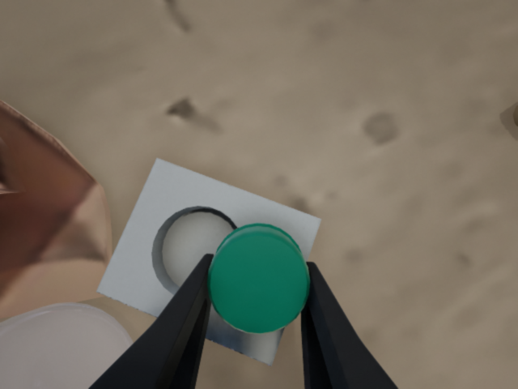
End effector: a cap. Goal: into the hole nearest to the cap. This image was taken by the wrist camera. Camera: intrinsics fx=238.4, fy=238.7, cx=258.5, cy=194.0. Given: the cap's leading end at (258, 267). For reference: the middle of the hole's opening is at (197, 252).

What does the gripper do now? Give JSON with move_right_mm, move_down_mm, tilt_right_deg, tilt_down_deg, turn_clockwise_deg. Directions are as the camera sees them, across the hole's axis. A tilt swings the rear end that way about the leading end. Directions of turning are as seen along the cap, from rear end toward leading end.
{"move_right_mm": -27.7, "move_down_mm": -5.5, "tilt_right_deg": -1, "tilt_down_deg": -7, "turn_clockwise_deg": 0}
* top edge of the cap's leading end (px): (258, 222)
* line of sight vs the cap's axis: 16 degrees
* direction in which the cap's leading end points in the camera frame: [0.00, 0.02, 1.00]
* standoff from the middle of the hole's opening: 8.4 mm
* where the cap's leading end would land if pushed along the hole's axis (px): (259, 264)
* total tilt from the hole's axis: 8 degrees
